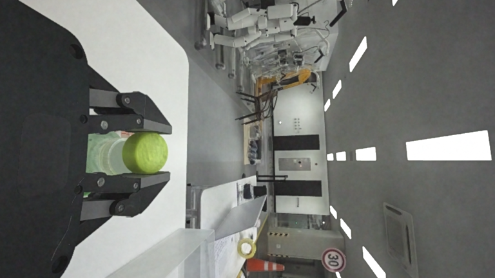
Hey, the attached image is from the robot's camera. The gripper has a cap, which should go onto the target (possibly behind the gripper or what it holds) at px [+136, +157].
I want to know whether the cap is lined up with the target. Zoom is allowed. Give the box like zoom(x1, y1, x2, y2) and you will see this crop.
zoom(90, 120, 190, 220)
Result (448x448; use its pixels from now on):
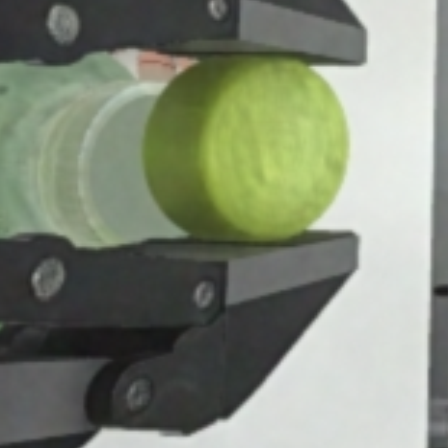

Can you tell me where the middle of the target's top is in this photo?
[207, 169]

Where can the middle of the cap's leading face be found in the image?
[231, 147]

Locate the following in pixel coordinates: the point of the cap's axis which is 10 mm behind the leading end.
[276, 147]

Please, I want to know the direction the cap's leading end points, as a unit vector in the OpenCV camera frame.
[-0.92, 0.03, 0.38]

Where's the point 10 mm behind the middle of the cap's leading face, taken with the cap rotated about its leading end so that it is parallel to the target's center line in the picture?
[285, 146]

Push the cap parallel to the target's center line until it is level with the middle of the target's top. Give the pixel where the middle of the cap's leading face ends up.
[198, 148]

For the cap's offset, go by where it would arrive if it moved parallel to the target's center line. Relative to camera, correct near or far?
Far

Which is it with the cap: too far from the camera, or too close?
Too close to the camera, 2.1 mm.

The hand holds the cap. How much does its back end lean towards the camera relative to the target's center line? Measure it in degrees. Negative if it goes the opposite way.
10

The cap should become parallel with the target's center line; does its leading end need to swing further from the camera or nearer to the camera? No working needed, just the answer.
nearer

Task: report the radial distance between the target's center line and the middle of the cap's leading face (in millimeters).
4.0
